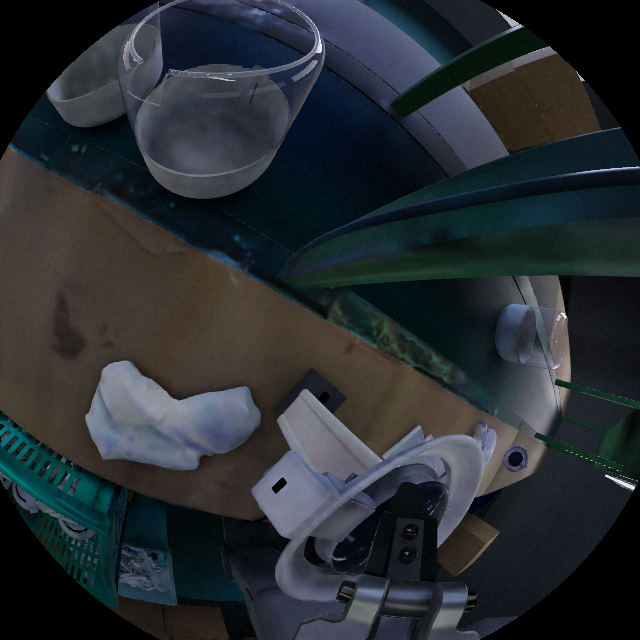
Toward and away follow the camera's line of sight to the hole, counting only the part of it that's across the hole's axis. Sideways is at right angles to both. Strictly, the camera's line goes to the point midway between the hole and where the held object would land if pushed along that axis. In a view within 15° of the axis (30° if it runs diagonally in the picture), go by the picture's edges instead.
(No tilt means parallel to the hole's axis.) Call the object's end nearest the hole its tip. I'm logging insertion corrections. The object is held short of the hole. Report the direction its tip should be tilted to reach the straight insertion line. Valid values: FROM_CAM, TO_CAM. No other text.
TO_CAM

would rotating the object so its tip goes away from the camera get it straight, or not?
no

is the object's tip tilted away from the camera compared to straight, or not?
yes

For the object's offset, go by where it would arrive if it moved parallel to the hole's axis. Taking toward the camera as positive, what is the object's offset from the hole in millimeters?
22 mm

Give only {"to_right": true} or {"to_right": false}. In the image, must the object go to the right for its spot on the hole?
{"to_right": true}

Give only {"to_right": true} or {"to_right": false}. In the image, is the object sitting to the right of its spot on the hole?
{"to_right": false}
